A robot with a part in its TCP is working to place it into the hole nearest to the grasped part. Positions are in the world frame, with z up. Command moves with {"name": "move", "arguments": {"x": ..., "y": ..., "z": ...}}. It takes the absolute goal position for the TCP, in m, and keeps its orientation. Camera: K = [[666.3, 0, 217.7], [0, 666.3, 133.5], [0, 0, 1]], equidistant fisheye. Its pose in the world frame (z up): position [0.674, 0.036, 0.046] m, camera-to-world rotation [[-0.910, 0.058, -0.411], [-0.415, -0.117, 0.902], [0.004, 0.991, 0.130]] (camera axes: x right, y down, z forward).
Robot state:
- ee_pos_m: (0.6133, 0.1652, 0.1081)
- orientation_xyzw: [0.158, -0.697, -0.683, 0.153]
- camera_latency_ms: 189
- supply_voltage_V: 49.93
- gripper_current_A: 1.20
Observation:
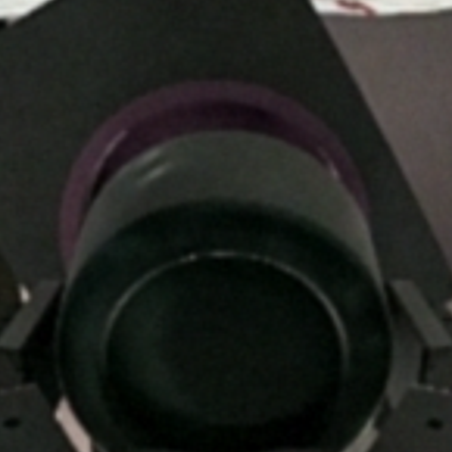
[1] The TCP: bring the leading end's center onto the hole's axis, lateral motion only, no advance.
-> {"name": "move", "arguments": {"x": 0.6163, "y": 0.1667, "z": 0.1035}}

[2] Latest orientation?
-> [0.158, -0.697, -0.683, 0.153]
